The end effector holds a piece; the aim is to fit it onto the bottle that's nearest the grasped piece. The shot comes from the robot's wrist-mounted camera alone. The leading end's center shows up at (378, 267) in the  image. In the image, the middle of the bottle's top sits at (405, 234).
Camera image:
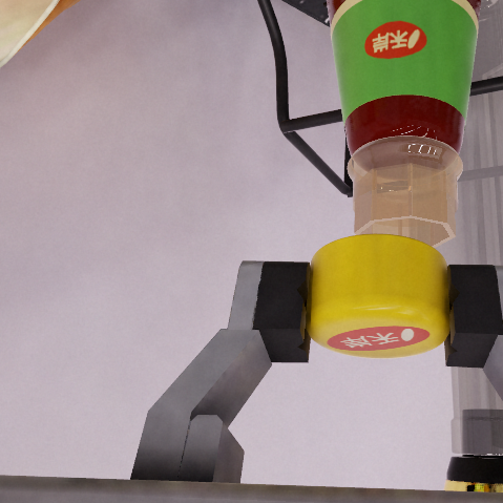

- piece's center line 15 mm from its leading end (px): (377, 330)
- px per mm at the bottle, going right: 4.0
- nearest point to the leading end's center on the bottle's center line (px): (405, 279)
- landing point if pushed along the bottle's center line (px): (379, 219)
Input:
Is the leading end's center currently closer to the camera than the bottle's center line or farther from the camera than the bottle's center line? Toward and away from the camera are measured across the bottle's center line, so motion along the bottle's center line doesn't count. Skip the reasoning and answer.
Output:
closer
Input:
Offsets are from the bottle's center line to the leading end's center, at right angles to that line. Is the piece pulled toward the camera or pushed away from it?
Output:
pulled
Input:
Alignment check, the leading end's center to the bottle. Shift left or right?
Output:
right
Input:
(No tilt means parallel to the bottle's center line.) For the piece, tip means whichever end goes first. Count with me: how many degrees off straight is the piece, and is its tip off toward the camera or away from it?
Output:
11 degrees, away from the camera.
